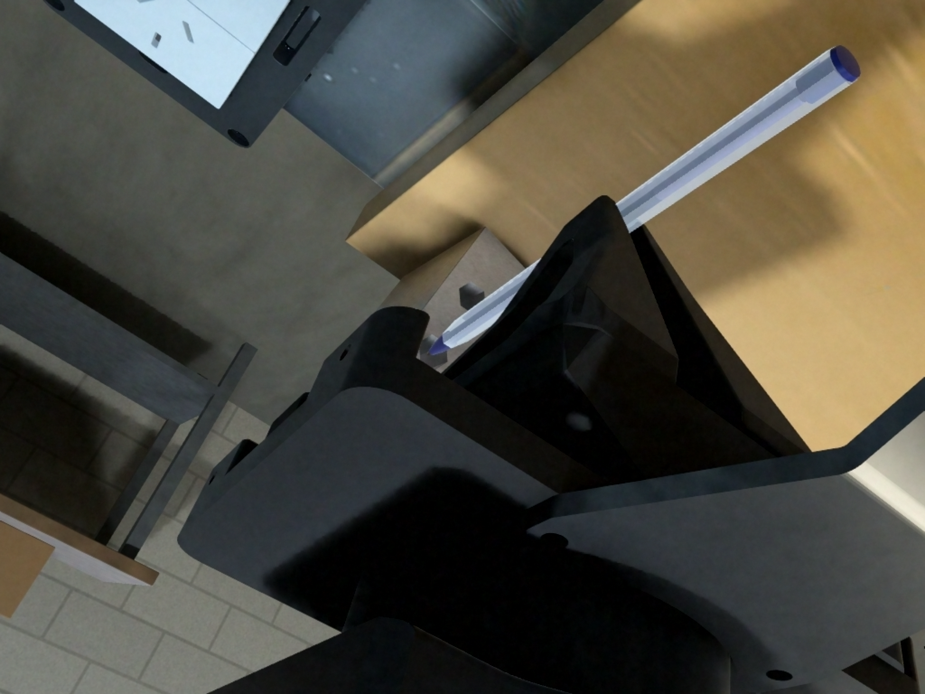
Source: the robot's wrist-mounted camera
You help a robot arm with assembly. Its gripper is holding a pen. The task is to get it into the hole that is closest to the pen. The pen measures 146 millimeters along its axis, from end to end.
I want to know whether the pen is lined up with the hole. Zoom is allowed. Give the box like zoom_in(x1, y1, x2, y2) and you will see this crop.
zoom_in(380, 280, 490, 390)
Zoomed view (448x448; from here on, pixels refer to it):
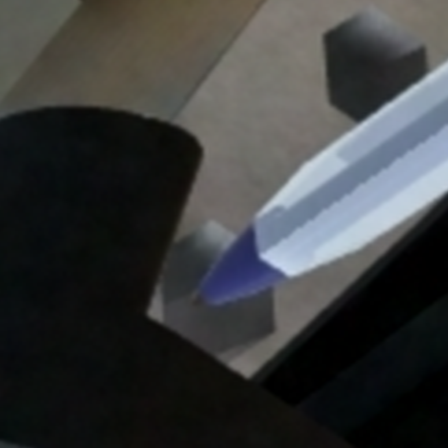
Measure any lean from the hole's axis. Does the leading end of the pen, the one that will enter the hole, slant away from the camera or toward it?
toward
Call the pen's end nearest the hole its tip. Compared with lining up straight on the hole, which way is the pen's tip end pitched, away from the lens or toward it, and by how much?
Toward the lens, 3°
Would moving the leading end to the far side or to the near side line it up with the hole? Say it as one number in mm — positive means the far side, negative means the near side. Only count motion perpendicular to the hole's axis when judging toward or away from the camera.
2
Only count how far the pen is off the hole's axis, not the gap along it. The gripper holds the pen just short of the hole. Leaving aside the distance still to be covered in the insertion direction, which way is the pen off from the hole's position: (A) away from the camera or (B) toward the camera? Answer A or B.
B
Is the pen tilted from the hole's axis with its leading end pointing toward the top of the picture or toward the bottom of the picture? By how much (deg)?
Down, 7°
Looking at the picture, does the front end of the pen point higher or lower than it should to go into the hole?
lower
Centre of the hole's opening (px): (217, 292)
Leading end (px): (196, 301)
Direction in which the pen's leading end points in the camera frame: [-0.53, 0.35, 0.77]
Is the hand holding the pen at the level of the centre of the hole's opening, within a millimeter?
Yes
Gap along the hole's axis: 0 mm
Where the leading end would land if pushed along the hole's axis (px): (195, 302)
